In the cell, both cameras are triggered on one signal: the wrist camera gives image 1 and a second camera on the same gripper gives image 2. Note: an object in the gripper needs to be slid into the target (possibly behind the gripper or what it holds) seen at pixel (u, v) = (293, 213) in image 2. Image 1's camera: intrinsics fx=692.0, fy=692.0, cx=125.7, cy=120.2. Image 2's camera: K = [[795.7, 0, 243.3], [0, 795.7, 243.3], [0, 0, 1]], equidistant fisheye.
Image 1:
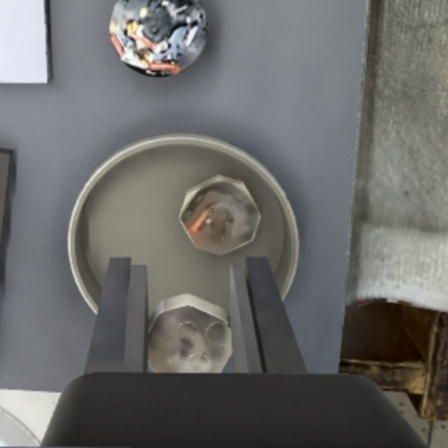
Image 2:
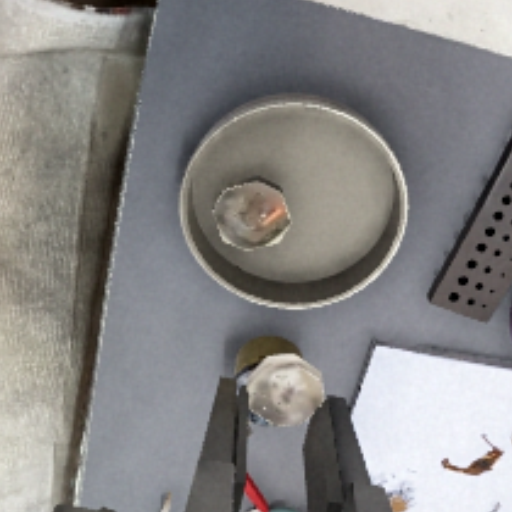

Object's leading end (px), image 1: x=187, y=333
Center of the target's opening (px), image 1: x=181, y=248
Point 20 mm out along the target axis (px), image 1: x=182, y=277
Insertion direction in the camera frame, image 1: [0.07, -0.21, 0.98]
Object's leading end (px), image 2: x=285, y=385
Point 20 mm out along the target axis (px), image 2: x=295, y=245
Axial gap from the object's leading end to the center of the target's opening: 68.9 mm
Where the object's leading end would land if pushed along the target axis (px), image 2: x=284, y=242
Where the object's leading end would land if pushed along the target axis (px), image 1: x=184, y=214

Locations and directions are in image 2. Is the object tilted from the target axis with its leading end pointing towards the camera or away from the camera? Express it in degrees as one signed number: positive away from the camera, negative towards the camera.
+4

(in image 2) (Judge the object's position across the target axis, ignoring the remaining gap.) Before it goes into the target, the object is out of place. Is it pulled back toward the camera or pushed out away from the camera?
Pushed out

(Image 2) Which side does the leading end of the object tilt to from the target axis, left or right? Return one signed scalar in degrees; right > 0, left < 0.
0

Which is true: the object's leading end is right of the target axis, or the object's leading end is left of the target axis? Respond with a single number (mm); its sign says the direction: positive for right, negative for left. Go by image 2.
-3.1

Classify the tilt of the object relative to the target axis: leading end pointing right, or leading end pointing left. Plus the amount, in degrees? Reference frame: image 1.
Left, 1 degree
